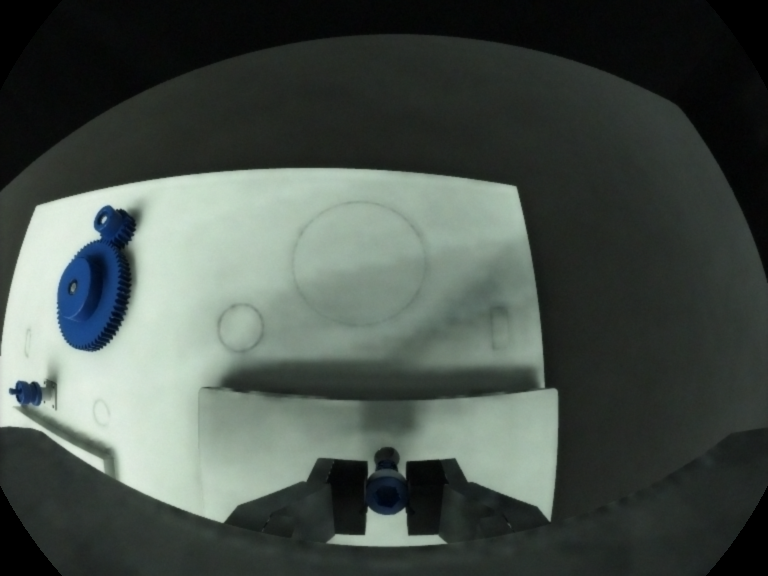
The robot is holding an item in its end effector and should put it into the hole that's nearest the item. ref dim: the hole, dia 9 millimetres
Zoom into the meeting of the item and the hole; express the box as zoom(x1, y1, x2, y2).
zoom(330, 430, 430, 530)
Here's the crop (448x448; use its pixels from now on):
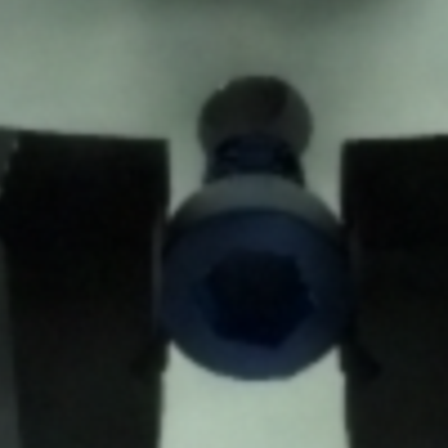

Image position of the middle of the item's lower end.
x=253, y=175

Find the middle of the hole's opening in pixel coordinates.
x=255, y=128

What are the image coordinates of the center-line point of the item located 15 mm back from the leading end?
x=252, y=232

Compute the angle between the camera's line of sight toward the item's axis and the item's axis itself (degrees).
17

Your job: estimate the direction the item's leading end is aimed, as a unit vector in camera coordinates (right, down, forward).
[0.02, 0.31, 0.95]

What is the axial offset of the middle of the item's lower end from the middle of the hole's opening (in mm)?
1

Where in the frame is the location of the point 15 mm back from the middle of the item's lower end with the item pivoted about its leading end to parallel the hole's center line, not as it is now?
x=275, y=235

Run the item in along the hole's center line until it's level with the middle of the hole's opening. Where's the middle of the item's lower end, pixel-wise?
x=253, y=173

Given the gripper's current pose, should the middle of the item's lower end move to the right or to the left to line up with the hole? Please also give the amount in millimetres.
1 mm right

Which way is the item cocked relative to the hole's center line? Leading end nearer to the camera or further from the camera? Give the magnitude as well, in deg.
3° further

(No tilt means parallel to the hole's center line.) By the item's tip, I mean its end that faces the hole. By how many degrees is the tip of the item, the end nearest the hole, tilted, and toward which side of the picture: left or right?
6° to the right

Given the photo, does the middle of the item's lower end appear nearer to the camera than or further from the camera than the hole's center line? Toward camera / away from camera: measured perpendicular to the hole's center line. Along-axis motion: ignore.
further
